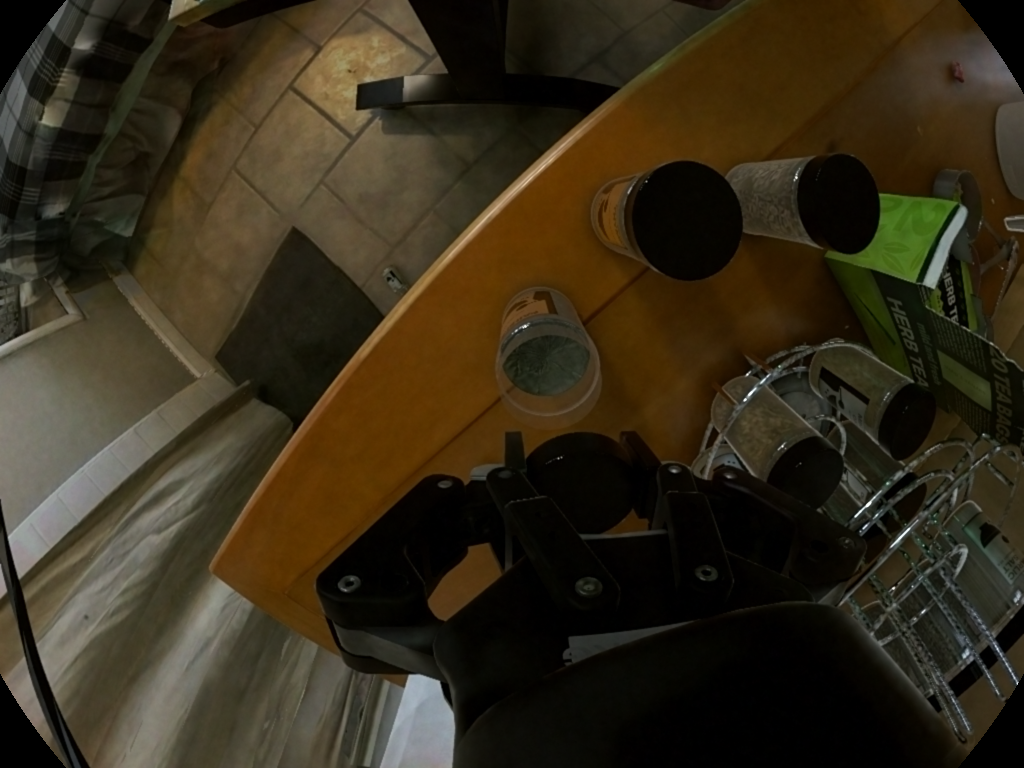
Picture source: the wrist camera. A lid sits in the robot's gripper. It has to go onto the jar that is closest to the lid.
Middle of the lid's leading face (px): (576, 478)
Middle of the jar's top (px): (548, 370)
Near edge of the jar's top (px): (538, 320)
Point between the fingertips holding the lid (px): (569, 451)
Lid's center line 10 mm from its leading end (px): (579, 496)
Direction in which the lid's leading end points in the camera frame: [0.00, -0.46, 0.89]
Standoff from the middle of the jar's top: 30.3 mm
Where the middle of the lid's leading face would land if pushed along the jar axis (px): (568, 437)
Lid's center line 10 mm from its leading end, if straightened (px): (579, 495)
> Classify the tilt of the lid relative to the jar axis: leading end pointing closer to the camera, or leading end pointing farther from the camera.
Closer
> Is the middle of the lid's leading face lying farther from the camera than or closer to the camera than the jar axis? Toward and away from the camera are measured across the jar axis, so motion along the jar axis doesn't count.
Farther
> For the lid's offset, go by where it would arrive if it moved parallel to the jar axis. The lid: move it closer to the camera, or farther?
Closer
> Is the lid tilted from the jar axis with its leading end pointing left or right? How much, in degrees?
Left, 1°
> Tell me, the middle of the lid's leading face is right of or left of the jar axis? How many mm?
Right, 3.3 mm
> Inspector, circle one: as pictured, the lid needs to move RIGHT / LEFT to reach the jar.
Left
